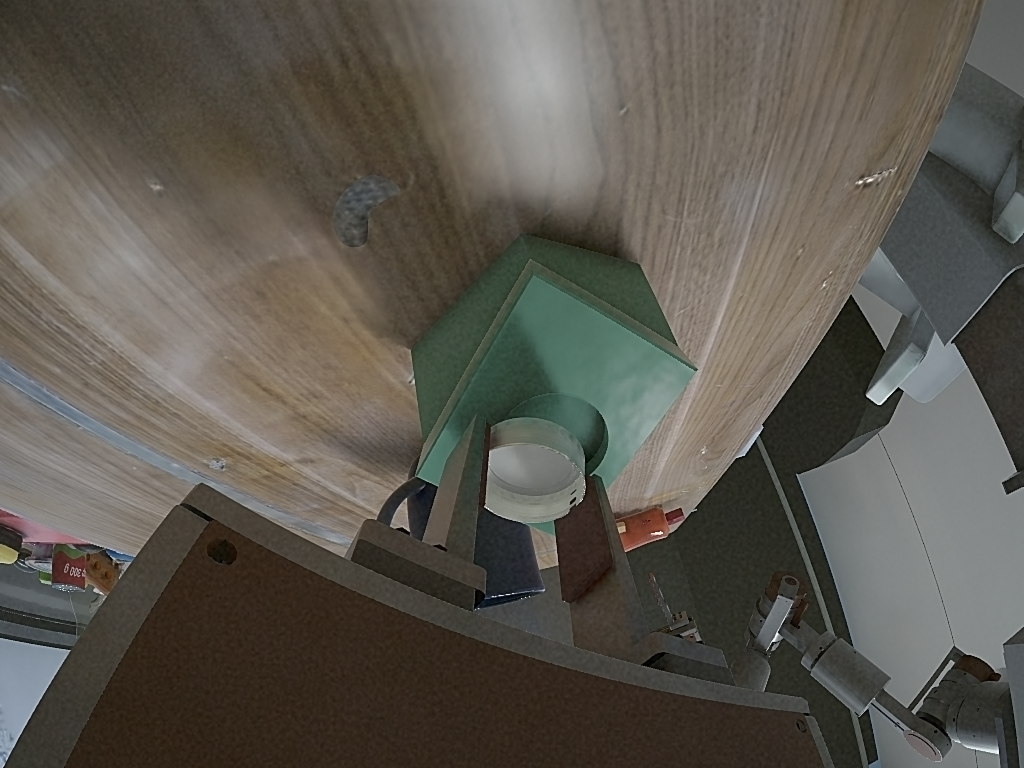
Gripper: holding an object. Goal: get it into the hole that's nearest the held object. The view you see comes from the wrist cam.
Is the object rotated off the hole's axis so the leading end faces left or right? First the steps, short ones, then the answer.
Leading end at [530, 457]
10 mm back along its center line: [527, 478]
If it were straight, that would be at [531, 474]
The difference has a component of 4.4 px left
At about 3.01 px/mm, that's 4.4 / 3.01 = 1.5 mm
Its tail end leans asin(1.5 / 10) = 9° that way, so its leading end points right
=> right
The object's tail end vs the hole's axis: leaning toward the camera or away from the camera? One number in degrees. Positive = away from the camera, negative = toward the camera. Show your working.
Leading end at [530, 457]
10 mm back along its center line: [527, 478]
If it were straight, that would be at [531, 474]
The difference has a component of 4.5 px away from the camera
At about 2.44 px/mm, that's 4.5 / 2.44 = 1.8 mm
Its tail end leans asin(1.8 / 10) = 10° that way, so its leading end points toward the camera
=> 10
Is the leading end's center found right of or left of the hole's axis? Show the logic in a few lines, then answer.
Leading end at [530, 457], hole at [553, 443]
Gap along the axis ≈ 8.6 mm
Pushed straight in, it lands at [529, 444]
Its miss has a component of 23.7 px left
Scale that way ≈ 2.75 px/mm
Offset = 23.7 / 2.75 = 8.6 mm
=> left
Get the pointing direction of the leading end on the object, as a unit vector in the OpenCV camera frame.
[0.12, -0.59, 0.80]
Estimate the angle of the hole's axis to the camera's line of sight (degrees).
32°
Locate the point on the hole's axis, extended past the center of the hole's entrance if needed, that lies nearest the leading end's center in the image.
[555, 456]
